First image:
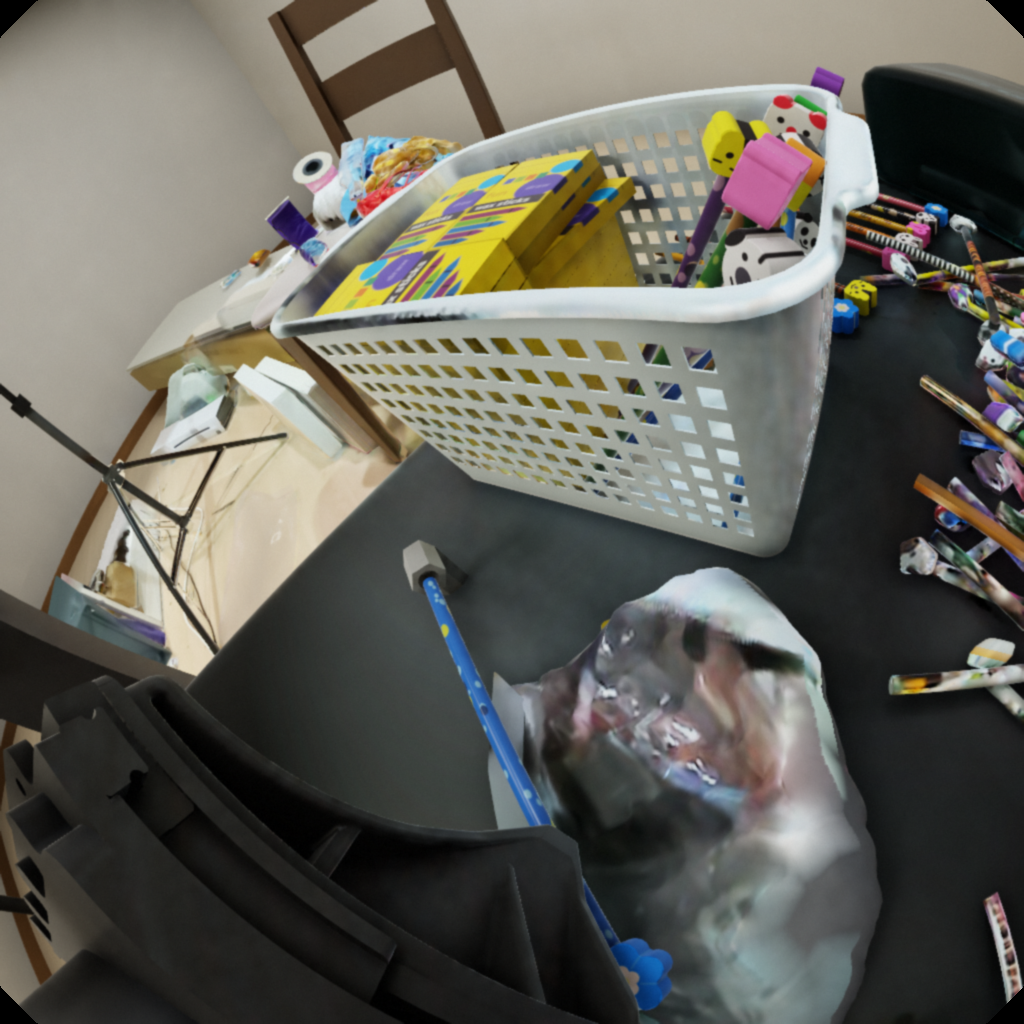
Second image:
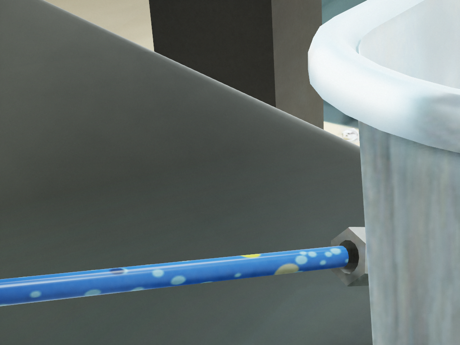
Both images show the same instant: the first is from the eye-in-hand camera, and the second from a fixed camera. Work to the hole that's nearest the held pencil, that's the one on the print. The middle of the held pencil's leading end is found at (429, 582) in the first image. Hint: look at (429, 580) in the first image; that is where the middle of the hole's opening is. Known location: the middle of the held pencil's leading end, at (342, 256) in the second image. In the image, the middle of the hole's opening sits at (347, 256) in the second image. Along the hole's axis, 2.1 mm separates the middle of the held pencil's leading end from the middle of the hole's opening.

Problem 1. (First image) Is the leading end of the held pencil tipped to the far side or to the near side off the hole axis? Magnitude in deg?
6° to the near side
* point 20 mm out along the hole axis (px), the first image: (438, 603)
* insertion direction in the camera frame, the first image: [-0.36, -0.39, 0.85]
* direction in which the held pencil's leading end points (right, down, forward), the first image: [-0.38, -0.48, 0.79]
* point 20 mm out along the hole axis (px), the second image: (300, 257)
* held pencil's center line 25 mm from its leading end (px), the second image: (278, 263)
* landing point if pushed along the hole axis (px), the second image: (347, 256)
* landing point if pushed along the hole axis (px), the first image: (428, 580)
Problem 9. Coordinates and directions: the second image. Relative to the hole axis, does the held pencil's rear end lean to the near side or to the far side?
far side
